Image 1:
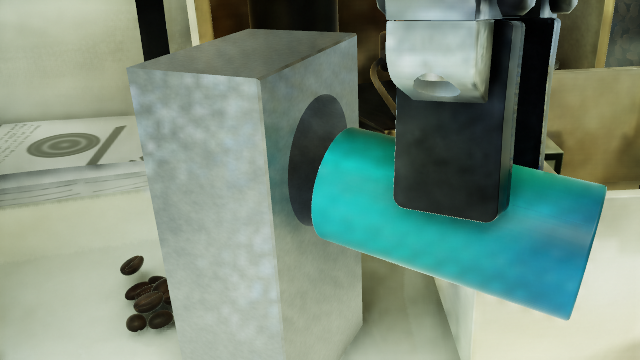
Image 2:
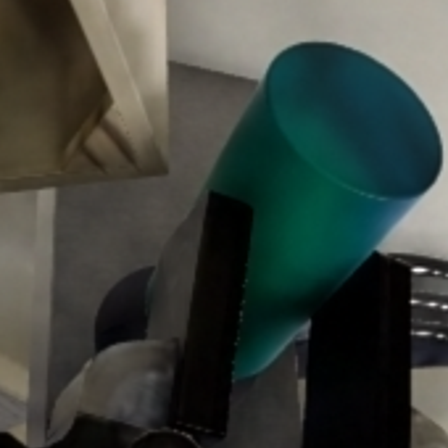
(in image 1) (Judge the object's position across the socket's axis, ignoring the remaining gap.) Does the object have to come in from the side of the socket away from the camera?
No

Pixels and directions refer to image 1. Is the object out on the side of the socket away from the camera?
No

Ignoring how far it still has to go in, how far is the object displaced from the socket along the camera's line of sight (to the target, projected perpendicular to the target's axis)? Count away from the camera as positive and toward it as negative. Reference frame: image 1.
-3.2 mm

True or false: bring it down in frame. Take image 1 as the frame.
False

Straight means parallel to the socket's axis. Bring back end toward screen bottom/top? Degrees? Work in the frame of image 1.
Toward screen top, 6°
